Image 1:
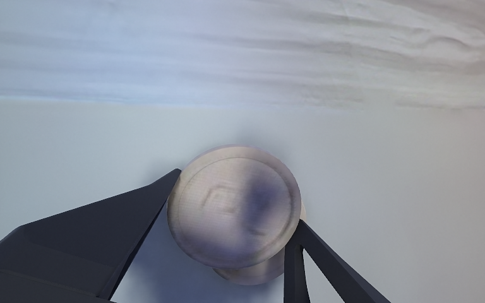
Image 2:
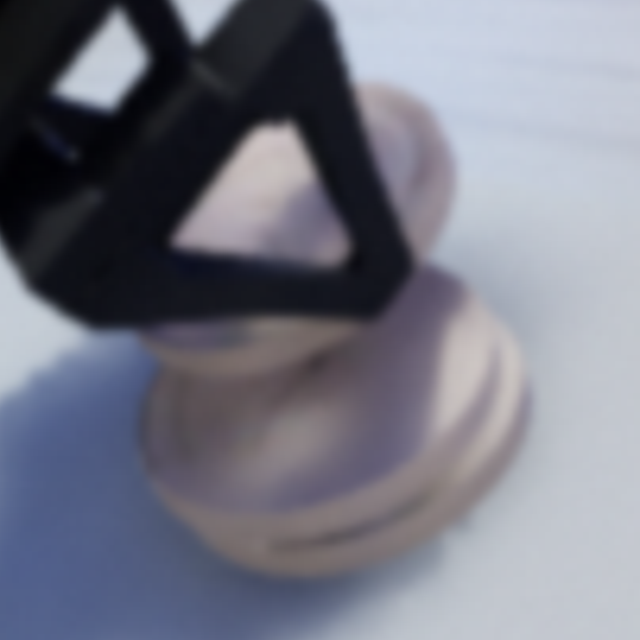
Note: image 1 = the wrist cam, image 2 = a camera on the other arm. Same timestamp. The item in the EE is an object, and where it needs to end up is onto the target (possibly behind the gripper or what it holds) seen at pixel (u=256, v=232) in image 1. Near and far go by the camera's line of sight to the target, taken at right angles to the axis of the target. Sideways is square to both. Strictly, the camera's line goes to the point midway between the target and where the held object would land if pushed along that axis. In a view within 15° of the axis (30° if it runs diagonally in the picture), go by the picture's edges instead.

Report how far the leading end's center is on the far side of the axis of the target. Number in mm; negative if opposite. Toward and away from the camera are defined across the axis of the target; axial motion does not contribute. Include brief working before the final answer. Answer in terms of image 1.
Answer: Image 1: leading end at [235, 205], target at [256, 232]
Image 2: leading end at [291, 234], target at [310, 374]
Let g be the gap along the axis, d the offset away from image 1's camera, and s the offset to the right in image 1
s ≈ -3.8 mm
In image 1 it looks -19.9 mm out along the axis: 0.5 g + 0.87 d + 0.02 s = -19.9
In image 2 it looks 29.2 mm out along the axis: 0.8 g - 0.57 d - 0.21 s = 29.2
Solving: g = 13.7 mm, d = -30.6 mm
Final answer: -30.6

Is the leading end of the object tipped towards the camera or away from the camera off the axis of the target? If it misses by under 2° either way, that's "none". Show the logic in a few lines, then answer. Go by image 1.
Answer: Leading end at [235, 205]
10 mm back along its center line: [237, 214]
If it were straight, that would be at [238, 211]
The difference has a component of 1.9 px away from the camera
At about 1.66 px/mm, that's 1.9 / 1.66 = 1.1 mm
Its back end leans asin(1.1 / 10) = 6° that way, so its leading end points towards the camera
Final answer: Towards

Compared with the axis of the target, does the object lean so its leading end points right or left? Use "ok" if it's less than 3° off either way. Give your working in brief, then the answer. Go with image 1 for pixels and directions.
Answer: Leading end at [235, 205]
10 mm back along its center line: [237, 214]
If it were straight, that would be at [238, 211]
The difference has a component of 2.3 px left
At about 1.77 px/mm, that's 2.3 / 1.77 = 1.3 mm
Its back end leans asin(1.3 / 10) = 7° that way, so its leading end points right
Final answer: Right

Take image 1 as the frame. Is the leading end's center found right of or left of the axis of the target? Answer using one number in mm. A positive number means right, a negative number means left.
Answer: -3.8
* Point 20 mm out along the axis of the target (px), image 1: [265, 247]
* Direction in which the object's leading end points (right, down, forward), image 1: [-0.13, -0.23, 0.97]
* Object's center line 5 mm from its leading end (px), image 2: [281, 218]
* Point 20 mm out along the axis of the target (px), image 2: [281, 300]
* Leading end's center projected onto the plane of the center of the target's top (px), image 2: [309, 284]
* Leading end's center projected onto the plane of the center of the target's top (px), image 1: [232, 199]
